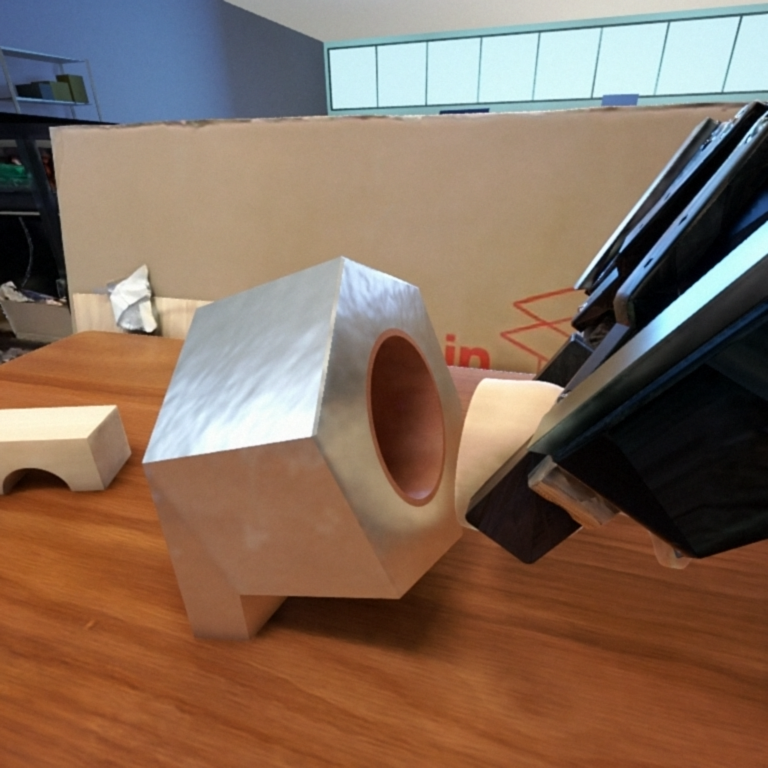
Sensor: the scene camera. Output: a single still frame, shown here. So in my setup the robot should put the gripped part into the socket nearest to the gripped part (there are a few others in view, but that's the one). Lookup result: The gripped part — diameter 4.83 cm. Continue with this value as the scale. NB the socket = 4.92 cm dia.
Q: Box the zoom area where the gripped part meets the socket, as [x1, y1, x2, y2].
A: [200, 200, 660, 660]
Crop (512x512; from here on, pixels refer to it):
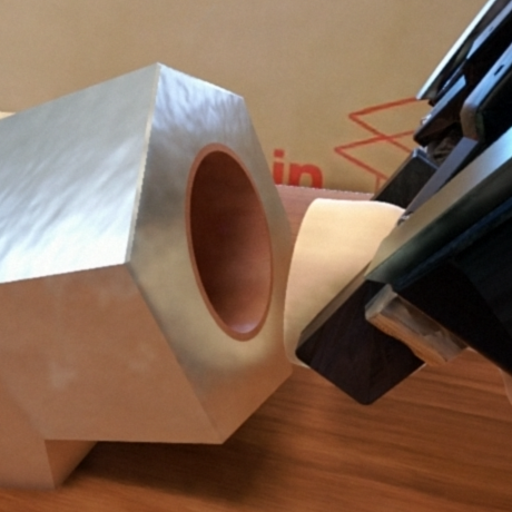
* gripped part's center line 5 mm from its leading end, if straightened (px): [323, 277]

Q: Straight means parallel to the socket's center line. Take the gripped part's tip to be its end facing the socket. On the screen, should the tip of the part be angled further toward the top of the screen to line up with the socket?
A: No
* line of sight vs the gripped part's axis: 79°
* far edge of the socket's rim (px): [268, 238]

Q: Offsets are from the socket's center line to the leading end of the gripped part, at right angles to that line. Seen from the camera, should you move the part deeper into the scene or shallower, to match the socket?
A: Shallower
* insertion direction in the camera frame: [-0.88, 0.18, 0.45]
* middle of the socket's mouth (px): [235, 239]
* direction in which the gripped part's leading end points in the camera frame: [-0.91, -0.13, 0.39]
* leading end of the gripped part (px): [306, 279]
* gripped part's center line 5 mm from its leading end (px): [324, 283]

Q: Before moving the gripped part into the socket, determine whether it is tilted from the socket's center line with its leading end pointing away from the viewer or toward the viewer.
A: toward

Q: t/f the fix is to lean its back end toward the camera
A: true
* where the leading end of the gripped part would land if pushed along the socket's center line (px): [263, 284]

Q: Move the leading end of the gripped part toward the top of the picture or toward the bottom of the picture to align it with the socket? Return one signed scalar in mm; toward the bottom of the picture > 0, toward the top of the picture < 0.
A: -14

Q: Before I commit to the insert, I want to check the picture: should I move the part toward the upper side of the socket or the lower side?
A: Move it toward the upper side in the picture.
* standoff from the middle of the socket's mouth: 13 mm
